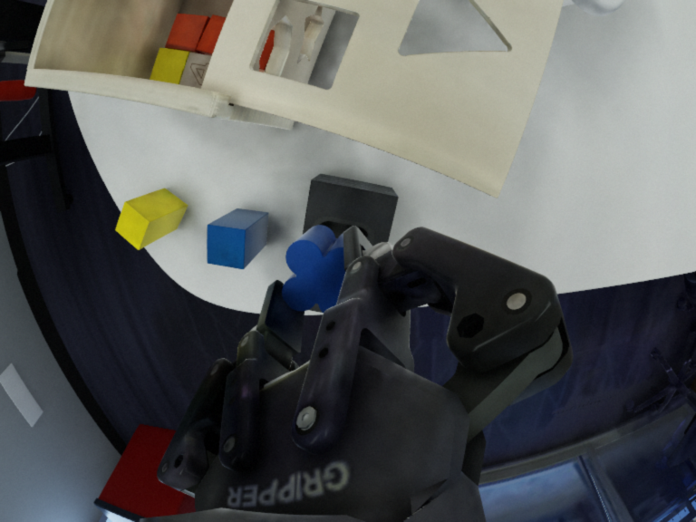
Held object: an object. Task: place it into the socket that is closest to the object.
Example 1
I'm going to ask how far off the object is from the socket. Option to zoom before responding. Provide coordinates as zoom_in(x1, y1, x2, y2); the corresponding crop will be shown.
zoom_in(270, 180, 410, 320)
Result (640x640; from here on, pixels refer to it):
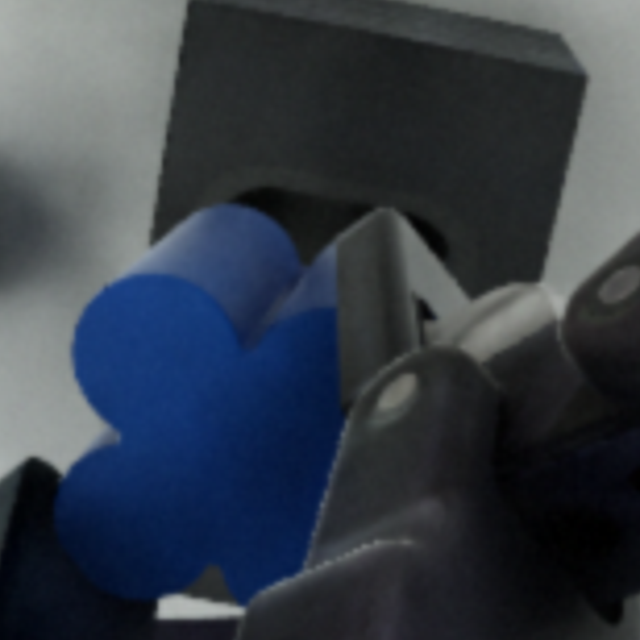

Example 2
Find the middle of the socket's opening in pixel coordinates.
(319, 317)

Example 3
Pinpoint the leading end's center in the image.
(290, 356)

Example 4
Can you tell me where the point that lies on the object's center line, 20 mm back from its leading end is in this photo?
(263, 405)

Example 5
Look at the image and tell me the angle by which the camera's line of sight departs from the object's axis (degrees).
18.3°

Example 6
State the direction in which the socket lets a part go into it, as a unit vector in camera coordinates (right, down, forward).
[0.04, -0.35, 0.94]

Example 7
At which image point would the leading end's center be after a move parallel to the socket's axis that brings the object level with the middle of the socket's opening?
(311, 272)

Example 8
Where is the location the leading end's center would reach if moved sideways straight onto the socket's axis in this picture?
(300, 409)

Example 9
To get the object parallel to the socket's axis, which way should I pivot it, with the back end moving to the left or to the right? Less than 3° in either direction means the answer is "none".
Right

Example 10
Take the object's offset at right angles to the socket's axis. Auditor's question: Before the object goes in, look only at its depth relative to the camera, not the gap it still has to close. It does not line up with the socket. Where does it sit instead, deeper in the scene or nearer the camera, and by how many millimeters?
Nearer the camera, 7 mm

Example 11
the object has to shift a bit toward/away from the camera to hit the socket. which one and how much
away, 7 mm

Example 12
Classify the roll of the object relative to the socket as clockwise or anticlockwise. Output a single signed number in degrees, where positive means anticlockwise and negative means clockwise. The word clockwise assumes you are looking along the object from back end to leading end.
1.2

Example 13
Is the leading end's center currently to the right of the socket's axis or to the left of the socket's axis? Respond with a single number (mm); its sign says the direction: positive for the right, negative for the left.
-3

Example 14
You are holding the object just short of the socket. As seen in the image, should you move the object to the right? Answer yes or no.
Yes

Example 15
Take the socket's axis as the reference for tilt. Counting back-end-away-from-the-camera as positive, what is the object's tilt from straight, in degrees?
-3.0 degrees

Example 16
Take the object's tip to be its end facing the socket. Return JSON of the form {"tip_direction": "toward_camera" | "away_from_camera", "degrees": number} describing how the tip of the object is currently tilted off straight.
{"tip_direction": "away_from_camera", "degrees": 3.0}
